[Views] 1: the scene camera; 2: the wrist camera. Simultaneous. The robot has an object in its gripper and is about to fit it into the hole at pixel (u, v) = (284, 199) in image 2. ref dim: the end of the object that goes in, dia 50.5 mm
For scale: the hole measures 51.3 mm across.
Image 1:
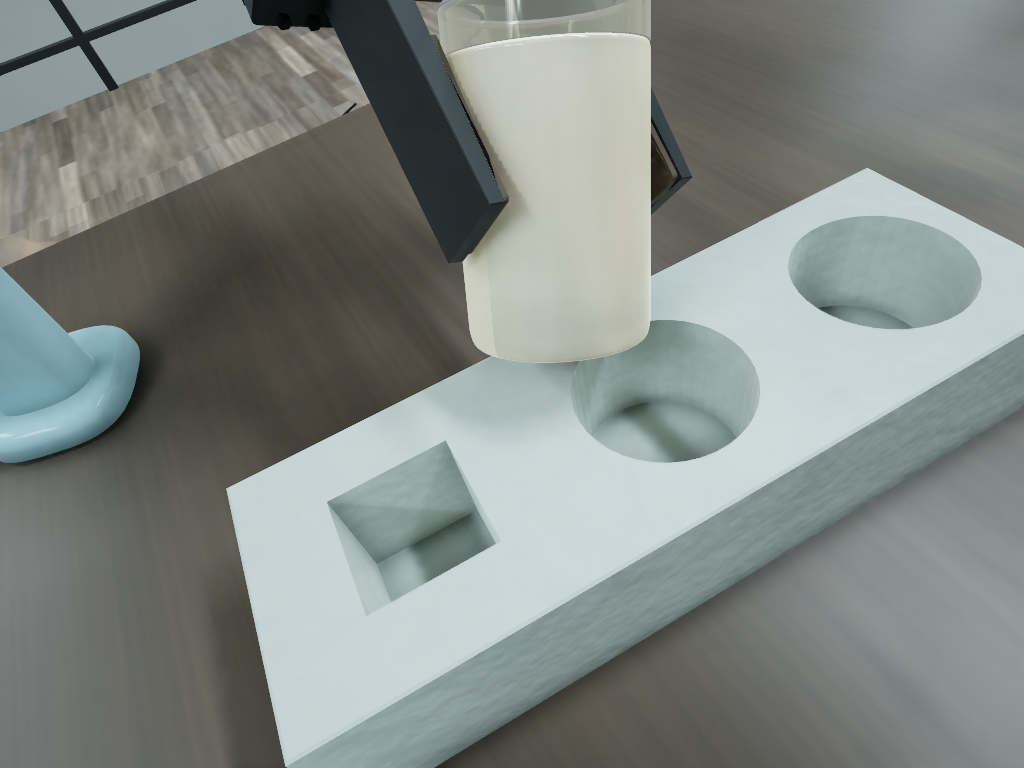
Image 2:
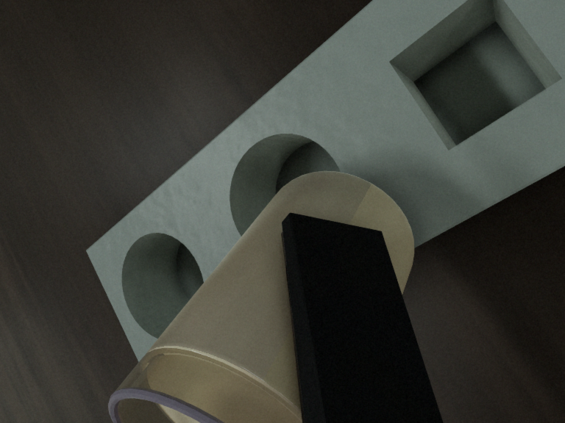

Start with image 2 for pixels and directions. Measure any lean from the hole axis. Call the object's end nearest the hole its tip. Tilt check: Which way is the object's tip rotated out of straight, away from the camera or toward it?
The tip is rotated 9.8° toward the camera.
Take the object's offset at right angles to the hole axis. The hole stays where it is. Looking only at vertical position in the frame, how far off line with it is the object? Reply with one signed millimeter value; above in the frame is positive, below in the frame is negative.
-16.0 mm
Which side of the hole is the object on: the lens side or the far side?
the lens side
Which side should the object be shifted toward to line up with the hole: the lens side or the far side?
the far side
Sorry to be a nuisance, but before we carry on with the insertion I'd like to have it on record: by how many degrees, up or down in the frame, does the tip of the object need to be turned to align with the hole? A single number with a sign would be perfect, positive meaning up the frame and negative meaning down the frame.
-28.2°
